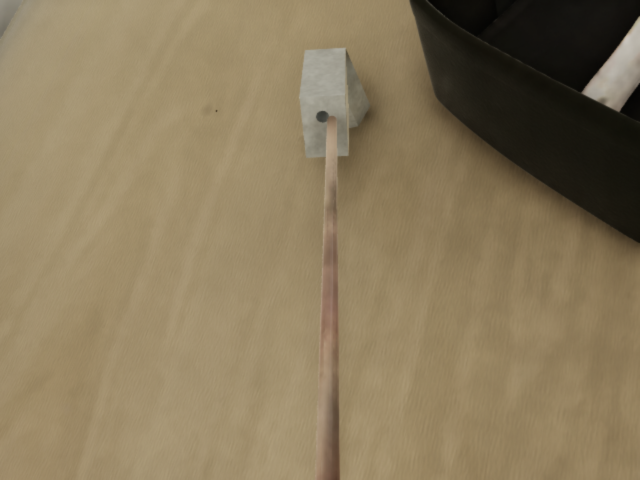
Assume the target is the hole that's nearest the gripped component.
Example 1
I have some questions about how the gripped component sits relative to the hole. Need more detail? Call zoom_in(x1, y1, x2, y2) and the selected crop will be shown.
zoom_in(290, 70, 390, 170)
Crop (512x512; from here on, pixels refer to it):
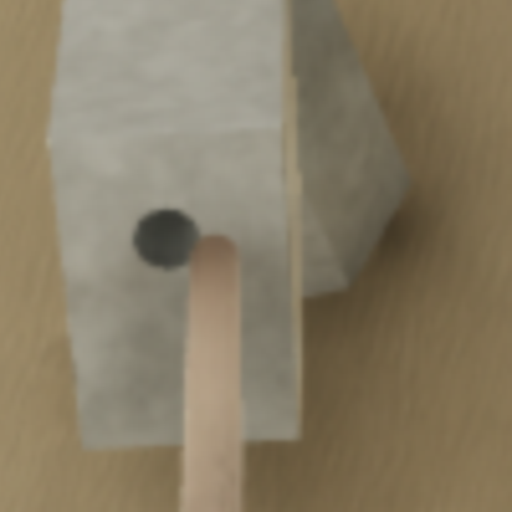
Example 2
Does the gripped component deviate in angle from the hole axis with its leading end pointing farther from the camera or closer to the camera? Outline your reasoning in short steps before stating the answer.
If it were straight, the gripped component would be seen about 29° from end-on
It's seen about 37° from end-on
Its rear end leans 37 - 29 = 8° farther from the camera, so its leading end points closer to the camera
So: closer
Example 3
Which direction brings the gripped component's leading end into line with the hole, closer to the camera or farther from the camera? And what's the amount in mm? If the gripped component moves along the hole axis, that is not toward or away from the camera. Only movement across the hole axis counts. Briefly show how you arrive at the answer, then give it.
Leading end at [215, 249], hole at [167, 239]
Gap along the axis ≈ 0.5 mm
Pushed straight in, it lands at [215, 246]
Its miss has a component of 4.4 px farther from the camera
Scale that way ≈ 11.12 px/mm
Offset = 4.4 / 11.12 = 0.4 mm
So: closer, 0.4 mm
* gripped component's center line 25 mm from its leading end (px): [212, 455]
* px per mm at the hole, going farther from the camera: 11.1
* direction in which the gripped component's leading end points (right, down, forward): [0.02, -0.74, 0.67]
